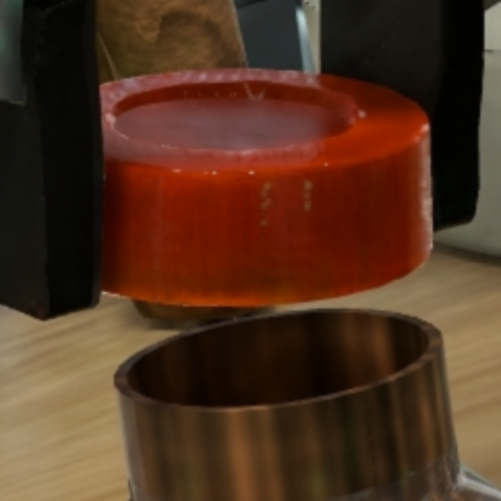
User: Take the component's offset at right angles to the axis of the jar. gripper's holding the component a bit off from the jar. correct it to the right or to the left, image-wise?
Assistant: to the right
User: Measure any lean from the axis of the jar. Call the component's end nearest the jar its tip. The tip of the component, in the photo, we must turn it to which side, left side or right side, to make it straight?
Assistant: right
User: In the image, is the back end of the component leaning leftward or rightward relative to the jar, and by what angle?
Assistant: Rightward, 7°
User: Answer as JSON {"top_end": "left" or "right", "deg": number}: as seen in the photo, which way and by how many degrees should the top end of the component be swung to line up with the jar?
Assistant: {"top_end": "left", "deg": 7}
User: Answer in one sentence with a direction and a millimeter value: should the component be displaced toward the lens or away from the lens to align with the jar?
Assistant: It should be displaced 4.3 mm toward the lens.
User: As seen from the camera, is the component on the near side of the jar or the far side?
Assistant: far
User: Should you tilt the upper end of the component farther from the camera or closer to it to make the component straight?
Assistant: farther
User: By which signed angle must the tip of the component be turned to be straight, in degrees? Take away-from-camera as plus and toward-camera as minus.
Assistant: -2°
